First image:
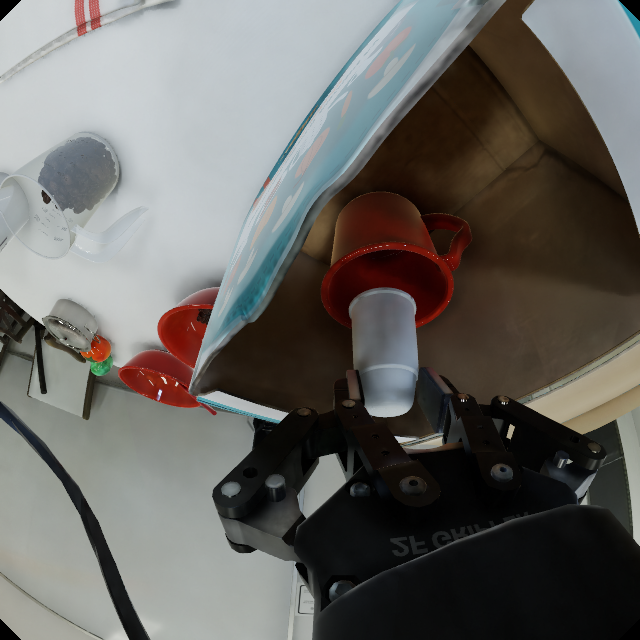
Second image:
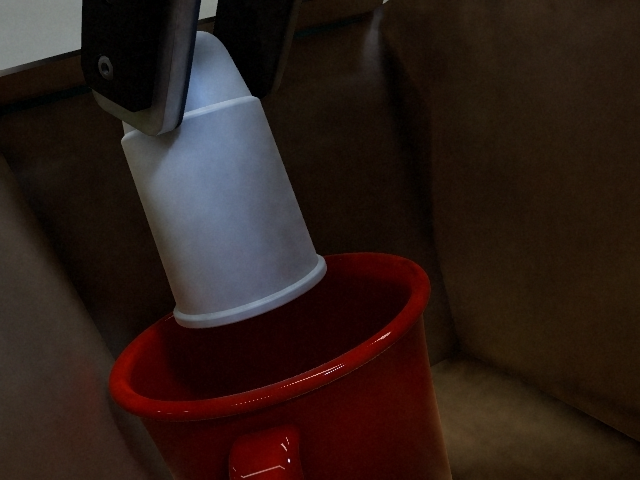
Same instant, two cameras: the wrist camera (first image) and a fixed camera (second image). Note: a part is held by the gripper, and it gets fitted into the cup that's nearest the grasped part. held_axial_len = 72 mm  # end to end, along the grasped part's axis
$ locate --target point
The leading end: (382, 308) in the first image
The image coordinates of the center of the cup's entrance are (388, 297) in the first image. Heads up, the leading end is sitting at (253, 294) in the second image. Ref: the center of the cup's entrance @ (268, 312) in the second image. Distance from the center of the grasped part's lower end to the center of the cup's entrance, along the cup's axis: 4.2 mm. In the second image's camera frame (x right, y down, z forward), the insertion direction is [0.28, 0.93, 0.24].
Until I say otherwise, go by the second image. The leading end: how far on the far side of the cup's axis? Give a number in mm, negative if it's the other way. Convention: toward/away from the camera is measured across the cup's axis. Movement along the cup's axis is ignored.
7.0

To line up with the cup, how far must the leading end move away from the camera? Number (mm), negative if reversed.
-7.0

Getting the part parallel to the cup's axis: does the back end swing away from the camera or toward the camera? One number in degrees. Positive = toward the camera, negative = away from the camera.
1

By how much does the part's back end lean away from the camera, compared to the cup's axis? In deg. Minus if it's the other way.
1

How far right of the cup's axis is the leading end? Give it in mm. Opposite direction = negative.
-2.4

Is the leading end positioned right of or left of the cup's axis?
Left
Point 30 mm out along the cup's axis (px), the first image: (391, 334)
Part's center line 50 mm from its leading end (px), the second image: (194, 126)
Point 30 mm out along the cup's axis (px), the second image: (234, 211)
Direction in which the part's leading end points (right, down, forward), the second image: [0.29, 0.93, 0.22]
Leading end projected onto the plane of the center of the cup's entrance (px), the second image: (258, 307)
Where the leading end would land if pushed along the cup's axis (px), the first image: (382, 303)

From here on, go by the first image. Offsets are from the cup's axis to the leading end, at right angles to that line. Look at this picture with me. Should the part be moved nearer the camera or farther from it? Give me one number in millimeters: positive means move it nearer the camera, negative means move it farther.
+5.8 mm
